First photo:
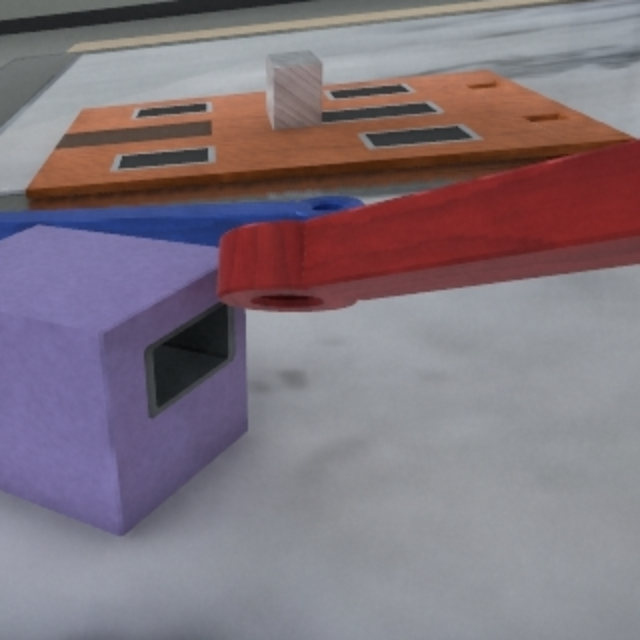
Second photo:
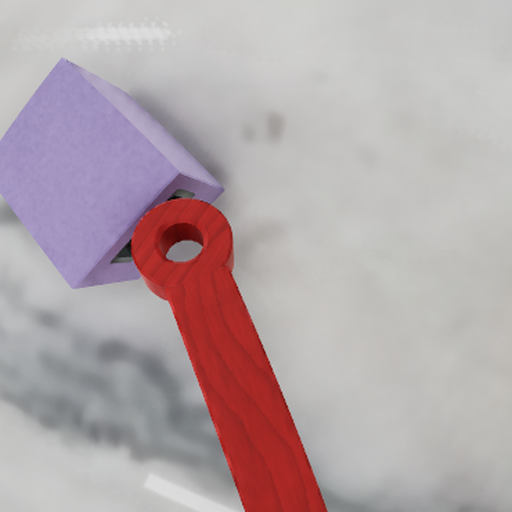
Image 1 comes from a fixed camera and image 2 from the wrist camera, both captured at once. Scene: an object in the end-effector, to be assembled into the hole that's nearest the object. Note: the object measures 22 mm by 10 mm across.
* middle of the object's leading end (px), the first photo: [240, 278]
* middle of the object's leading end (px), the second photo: [168, 212]
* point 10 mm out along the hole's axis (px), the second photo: [176, 255]
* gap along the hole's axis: 4 mm
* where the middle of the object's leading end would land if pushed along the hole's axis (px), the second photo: [157, 200]
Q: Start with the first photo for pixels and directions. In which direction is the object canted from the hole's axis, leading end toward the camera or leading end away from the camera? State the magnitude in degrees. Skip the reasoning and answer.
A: 19° away
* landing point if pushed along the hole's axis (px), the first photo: [218, 275]
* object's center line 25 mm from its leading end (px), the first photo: [361, 256]
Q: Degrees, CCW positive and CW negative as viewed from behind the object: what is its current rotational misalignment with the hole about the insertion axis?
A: -27°
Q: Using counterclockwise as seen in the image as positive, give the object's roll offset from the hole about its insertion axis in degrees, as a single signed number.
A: -27
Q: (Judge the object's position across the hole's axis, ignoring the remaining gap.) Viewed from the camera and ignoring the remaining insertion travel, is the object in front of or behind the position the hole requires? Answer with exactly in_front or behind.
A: behind
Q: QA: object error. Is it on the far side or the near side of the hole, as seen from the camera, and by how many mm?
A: Far side, 3 mm
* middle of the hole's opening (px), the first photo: [193, 354]
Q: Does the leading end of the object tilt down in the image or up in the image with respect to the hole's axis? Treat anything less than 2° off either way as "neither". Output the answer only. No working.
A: down
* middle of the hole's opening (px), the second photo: [152, 228]
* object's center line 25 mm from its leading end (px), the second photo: [206, 305]
